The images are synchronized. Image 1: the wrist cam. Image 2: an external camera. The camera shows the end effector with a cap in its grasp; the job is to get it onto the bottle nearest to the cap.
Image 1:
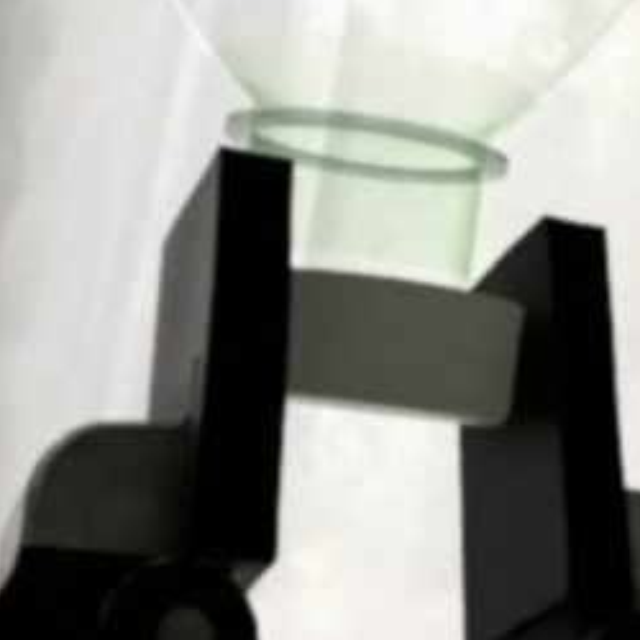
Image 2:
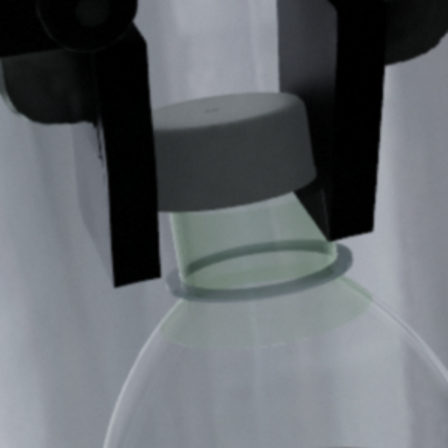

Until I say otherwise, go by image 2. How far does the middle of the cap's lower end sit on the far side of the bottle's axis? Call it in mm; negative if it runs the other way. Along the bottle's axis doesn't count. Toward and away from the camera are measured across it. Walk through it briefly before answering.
Image 2: leading end at [223, 185], bottle at [258, 263]
Image 1: leading end at [382, 292], bottle at [365, 157]
Let g be the gap along the axis, d the offset away from image 2's camera, and s the offset to the right in image 2
s ≈ -3.4 mm
In image 2 it looks 12.0 mm out along the axis: 0.97 g + 0.26 d = 12.0
In image 1 it looks 3.6 mm across the axis (right is positive): -0.54 d - 0.84 s = 3.6
Solving: g = 12.7 mm, d = -1.4 mm
Answer: -1.4

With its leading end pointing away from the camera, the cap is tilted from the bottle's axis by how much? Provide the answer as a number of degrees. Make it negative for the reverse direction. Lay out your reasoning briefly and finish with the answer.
If it were straight, the cap would be seen about 78° from end-on
It's seen about 77° from end-on
Its rear end leans 78 - 77 = 1° nearer to the camera, so its leading end points further from the camera
Answer: 1

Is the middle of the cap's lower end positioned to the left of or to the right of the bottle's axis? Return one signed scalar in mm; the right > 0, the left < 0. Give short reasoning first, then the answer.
Leading end at [223, 185], bottle at [258, 263]
Gap along the axis ≈ 12.9 mm
Pushed straight on, it lands at [235, 269]
Its miss has a component of 22.8 px to the left
Scale that way ≈ 6.68 px/mm
Offset = 22.8 / 6.68 = 3.4 mm
Answer: -3.4
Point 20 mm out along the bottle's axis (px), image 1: [334, 360]
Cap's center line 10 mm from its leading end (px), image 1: [368, 395]
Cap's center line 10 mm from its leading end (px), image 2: [213, 118]
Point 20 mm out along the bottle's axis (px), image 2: [239, 132]
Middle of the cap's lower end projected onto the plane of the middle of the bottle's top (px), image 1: [402, 164]
